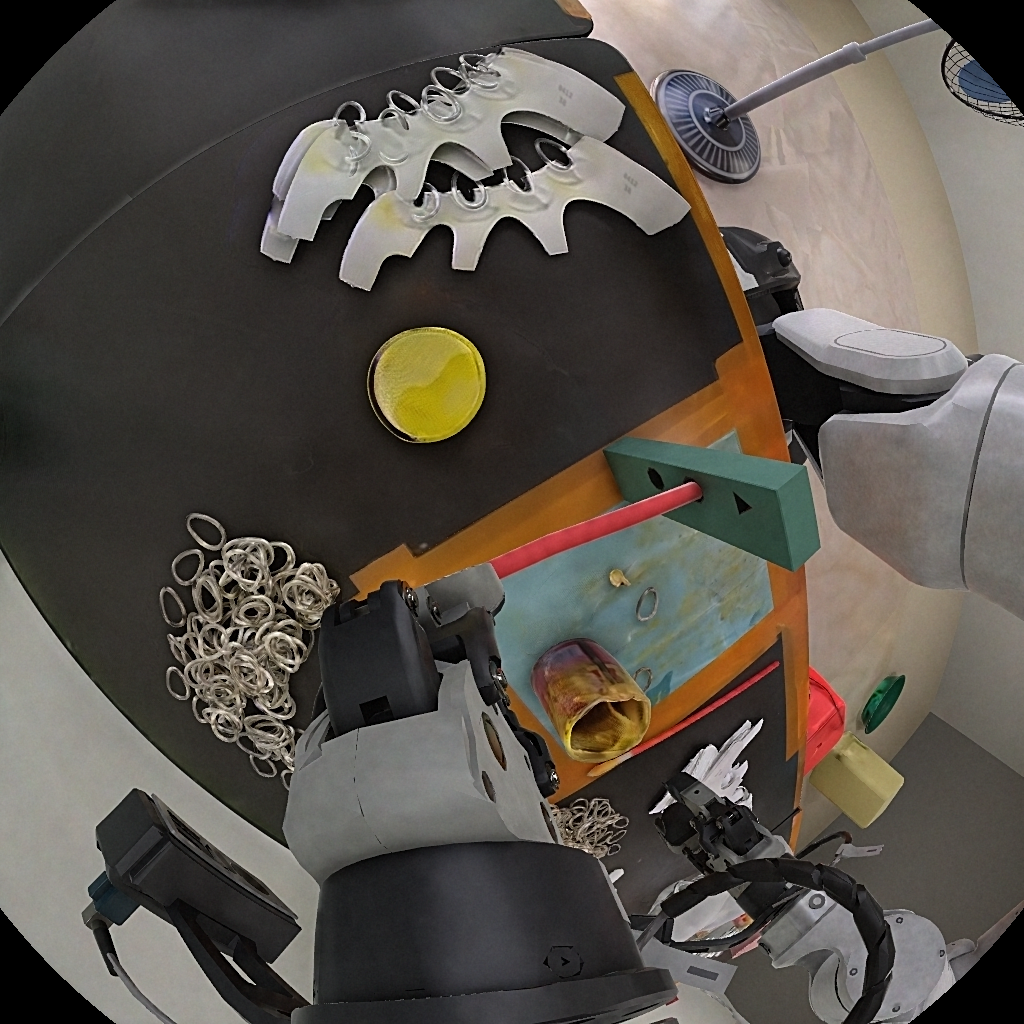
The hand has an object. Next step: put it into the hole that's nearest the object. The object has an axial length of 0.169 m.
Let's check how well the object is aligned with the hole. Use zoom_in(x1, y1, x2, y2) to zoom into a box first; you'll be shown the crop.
zoom_in(640, 480, 740, 580)
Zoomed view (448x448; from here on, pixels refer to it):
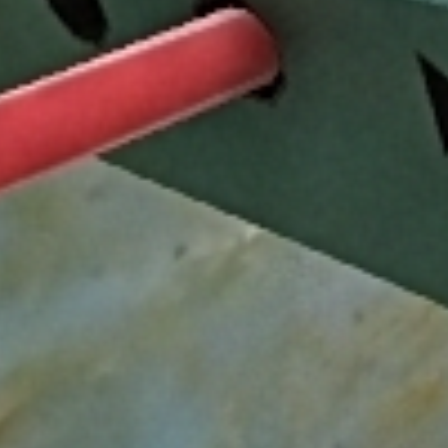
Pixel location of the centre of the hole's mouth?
[239, 44]
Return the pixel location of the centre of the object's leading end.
[253, 43]
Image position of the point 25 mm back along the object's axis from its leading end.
[69, 131]
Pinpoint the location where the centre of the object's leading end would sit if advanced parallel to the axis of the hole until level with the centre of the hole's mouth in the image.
[260, 38]
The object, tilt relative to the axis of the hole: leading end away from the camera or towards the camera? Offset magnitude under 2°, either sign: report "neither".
Away
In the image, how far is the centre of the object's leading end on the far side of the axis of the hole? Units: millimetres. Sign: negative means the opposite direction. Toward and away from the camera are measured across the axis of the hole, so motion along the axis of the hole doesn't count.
-5.1
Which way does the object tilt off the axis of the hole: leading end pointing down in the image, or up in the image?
Down
